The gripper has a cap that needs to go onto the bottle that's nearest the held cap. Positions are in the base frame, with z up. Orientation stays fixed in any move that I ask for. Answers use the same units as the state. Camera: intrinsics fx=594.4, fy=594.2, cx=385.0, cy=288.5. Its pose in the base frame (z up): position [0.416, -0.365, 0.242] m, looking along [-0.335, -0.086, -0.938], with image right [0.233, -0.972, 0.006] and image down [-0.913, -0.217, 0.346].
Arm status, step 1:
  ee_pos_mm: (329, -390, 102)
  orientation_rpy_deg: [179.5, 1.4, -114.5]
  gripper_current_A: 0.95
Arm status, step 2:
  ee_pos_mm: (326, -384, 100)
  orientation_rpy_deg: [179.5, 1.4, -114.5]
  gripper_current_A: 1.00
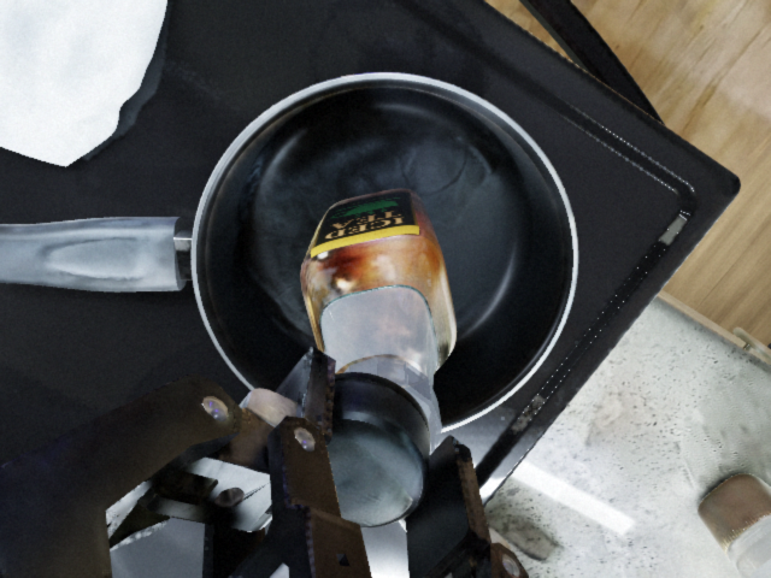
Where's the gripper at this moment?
(326, -384, 100)

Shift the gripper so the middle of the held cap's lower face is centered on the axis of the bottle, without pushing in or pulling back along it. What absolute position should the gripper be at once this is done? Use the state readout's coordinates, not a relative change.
(323, -391, 100)

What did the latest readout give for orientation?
[179.5, 1.4, -114.5]

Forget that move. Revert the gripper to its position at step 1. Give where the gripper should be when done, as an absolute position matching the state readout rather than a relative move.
(329, -390, 102)
